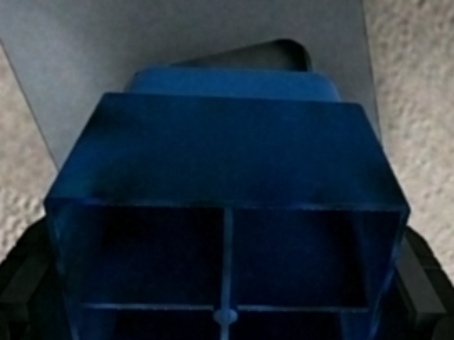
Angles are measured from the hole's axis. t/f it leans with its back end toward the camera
false
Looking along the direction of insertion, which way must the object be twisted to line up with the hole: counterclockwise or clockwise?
counterclockwise
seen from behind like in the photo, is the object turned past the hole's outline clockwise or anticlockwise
clockwise
